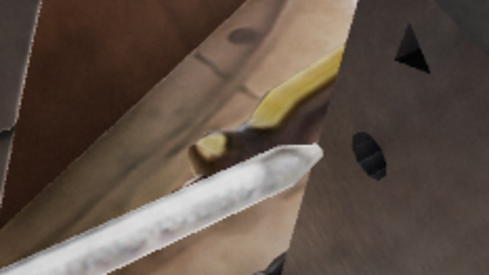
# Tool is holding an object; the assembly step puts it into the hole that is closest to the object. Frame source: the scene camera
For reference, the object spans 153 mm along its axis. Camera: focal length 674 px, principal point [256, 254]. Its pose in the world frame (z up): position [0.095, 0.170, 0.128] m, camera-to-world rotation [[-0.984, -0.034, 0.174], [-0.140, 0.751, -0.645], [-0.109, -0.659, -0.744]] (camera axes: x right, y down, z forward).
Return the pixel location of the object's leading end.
[318, 151]
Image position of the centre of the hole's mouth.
[368, 155]
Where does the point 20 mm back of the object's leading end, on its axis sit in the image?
[157, 221]
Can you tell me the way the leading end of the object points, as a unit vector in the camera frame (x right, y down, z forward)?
[0.84, -0.41, 0.35]
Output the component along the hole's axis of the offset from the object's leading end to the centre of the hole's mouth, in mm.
7
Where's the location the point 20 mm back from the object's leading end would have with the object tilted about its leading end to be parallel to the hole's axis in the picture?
[161, 233]
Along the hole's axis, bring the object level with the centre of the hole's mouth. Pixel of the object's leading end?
[369, 124]
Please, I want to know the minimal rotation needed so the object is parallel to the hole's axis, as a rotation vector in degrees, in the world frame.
[-3, 3, 0]
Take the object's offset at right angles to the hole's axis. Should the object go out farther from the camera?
Yes
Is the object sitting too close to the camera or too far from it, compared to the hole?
Too close
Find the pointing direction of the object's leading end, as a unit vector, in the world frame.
[-0.76, -0.65, -0.08]
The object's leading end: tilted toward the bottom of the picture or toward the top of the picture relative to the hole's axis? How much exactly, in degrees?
3 degrees down
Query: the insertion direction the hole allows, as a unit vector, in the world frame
[-0.75, -0.66, 0.00]
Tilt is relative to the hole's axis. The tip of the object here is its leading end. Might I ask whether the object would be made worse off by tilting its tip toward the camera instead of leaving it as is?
No
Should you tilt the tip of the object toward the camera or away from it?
toward
